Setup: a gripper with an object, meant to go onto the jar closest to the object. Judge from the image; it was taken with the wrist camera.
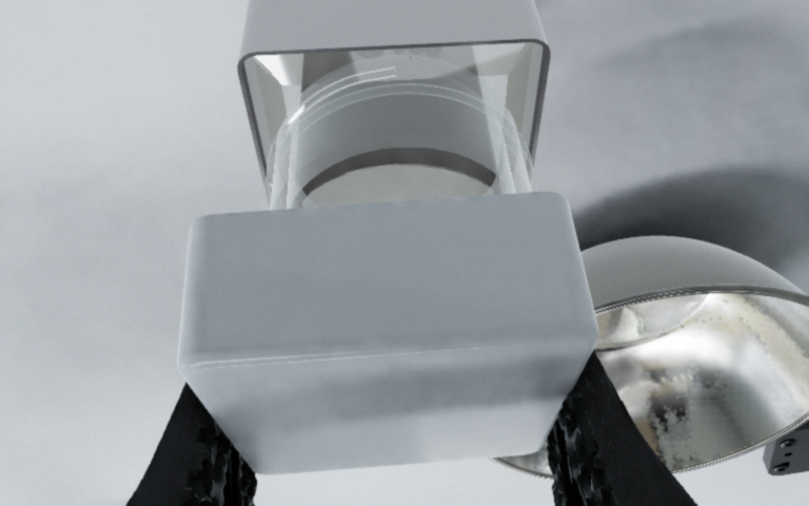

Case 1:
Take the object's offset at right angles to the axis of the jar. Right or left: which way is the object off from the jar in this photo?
It's off to the left.
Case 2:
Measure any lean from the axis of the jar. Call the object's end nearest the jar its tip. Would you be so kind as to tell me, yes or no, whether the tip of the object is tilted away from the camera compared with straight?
No
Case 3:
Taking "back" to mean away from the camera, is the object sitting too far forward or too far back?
too far back
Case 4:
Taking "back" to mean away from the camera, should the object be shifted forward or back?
forward
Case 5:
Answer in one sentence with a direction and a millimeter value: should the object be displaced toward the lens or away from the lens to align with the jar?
It should be displaced 2.5 mm toward the lens.
